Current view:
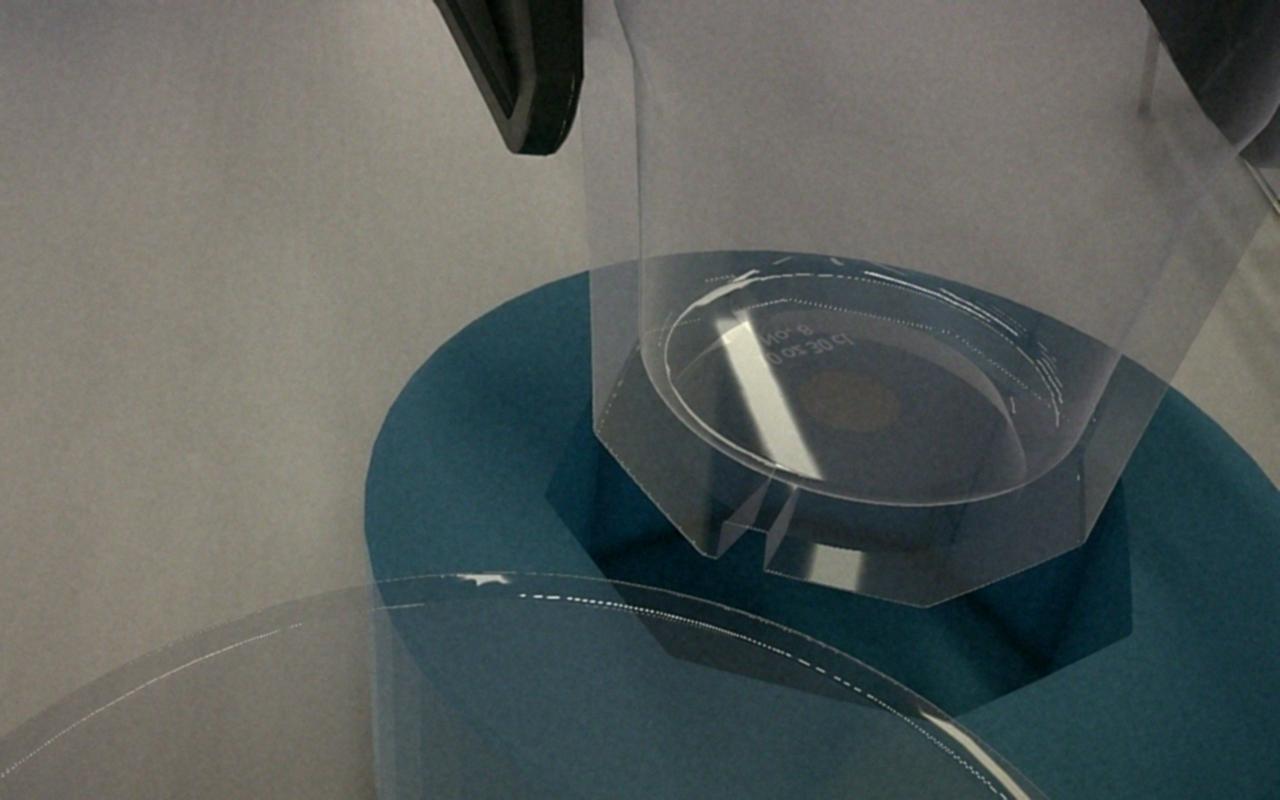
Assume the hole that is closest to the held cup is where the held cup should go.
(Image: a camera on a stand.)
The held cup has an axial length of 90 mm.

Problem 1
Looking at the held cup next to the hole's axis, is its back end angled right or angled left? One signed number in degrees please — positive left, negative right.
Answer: -0.1
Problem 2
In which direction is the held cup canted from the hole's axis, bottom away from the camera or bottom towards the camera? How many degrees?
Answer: towards, 1.0°
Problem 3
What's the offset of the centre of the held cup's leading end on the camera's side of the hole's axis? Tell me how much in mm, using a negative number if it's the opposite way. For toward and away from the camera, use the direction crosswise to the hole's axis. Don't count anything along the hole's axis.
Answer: -3.8
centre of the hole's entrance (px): (844, 487)
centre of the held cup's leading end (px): (844, 431)
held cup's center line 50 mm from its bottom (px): (927, 66)
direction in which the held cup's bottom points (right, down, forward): [-0.10, 0.81, 0.58]
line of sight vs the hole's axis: 51.5°
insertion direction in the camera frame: [-0.09, 0.80, 0.59]
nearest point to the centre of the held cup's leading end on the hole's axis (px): (852, 450)
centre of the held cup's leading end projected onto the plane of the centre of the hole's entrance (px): (836, 467)
